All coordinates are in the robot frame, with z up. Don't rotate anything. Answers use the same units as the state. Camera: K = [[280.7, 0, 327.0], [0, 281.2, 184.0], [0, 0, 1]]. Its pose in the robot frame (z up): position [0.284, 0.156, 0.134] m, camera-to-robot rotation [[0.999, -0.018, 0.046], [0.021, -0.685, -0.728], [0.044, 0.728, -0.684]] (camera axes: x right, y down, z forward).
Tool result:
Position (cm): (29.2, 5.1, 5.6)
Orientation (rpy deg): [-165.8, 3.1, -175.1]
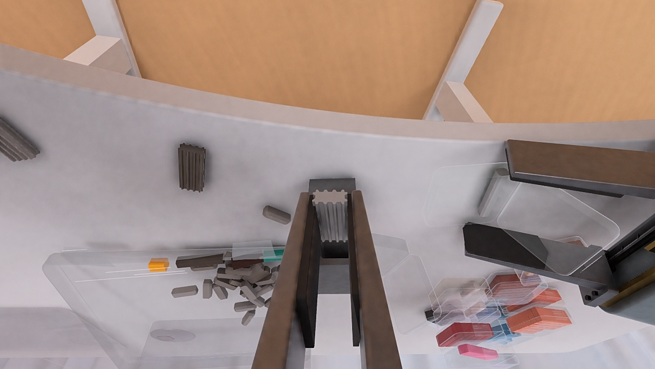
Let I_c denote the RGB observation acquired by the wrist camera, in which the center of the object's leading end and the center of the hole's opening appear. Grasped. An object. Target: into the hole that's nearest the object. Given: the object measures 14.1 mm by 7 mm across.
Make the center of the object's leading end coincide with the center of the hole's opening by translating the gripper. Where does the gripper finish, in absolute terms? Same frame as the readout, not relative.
(29.4, 3.7, 5.6)
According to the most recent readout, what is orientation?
[-165.8, 3.1, -175.1]
